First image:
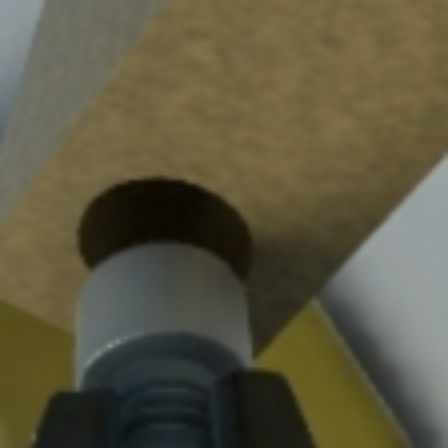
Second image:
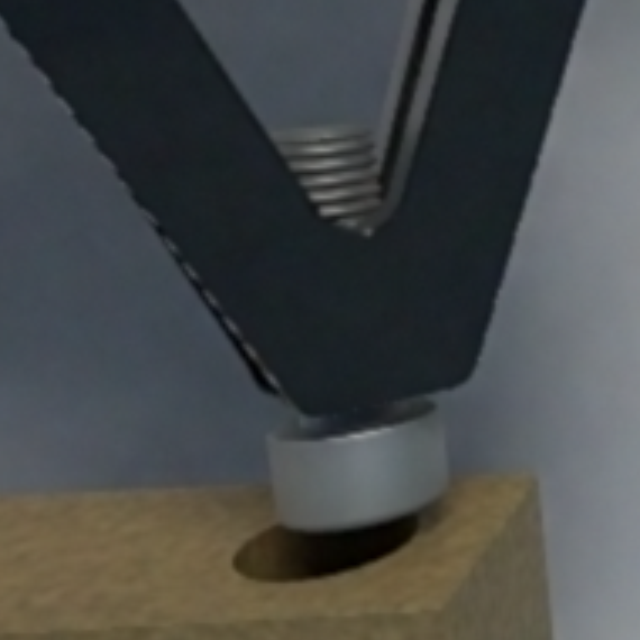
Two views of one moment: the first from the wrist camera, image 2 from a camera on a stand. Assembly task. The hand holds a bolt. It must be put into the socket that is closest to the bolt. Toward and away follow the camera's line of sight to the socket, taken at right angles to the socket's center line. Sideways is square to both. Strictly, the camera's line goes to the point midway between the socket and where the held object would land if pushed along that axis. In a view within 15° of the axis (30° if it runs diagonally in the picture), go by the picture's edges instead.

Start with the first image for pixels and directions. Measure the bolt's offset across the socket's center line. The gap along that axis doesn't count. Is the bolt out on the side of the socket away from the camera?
Yes

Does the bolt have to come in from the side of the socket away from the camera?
Yes

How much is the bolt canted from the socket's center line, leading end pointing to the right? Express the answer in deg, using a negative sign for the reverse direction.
-8
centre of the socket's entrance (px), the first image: (165, 245)
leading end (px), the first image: (160, 299)
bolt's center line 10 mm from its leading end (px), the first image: (166, 422)
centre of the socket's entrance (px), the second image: (328, 541)
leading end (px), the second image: (366, 507)
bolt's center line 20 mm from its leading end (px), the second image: (338, 279)
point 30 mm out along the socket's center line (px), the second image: (284, 202)
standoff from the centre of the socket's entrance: 2.3 mm
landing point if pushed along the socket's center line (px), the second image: (369, 531)
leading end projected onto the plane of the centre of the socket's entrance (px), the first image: (164, 274)
